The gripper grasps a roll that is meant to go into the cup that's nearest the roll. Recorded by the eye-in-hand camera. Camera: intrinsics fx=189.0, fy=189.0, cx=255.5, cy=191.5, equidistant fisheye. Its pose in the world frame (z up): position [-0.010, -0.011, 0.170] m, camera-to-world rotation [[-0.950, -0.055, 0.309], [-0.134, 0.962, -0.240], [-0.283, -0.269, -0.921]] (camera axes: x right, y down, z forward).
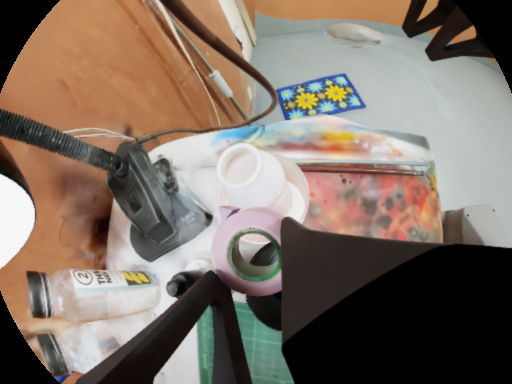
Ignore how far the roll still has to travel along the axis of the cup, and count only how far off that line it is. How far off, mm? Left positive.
16.3 mm
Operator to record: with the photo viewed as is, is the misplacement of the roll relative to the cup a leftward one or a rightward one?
Leftward
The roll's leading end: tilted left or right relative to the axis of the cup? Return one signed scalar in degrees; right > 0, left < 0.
-3
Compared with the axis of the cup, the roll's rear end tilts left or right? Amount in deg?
Right, 3°
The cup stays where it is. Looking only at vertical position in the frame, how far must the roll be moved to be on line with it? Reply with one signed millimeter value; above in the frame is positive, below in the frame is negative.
-26.3 mm
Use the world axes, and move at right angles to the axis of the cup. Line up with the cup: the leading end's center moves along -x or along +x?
-x
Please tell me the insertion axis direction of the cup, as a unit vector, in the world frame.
[0.00, 0.00, -1.00]
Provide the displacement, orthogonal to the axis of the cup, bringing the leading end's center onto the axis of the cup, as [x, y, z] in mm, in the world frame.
[-19.8, 23.7, 0.0]
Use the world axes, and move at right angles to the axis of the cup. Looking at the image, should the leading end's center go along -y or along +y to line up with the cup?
+y
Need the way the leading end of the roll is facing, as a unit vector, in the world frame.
[0.09, -0.24, -0.97]
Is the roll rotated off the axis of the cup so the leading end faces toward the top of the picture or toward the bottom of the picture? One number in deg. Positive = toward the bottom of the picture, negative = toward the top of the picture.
-14
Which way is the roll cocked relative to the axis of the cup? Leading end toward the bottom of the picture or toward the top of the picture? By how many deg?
Up, 14°
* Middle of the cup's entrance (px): [294, 287]
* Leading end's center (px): [260, 246]
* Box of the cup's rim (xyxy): [244, 237, 345, 332]
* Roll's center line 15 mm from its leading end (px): [253, 254]
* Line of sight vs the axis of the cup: 14°
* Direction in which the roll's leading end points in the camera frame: [0.22, 0.03, 0.98]
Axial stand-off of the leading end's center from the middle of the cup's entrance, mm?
Hard to tell from nearly end-on: probably 11 to 24 mm. A side view would help.
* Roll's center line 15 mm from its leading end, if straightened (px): [251, 246]
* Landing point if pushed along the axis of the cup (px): [267, 246]
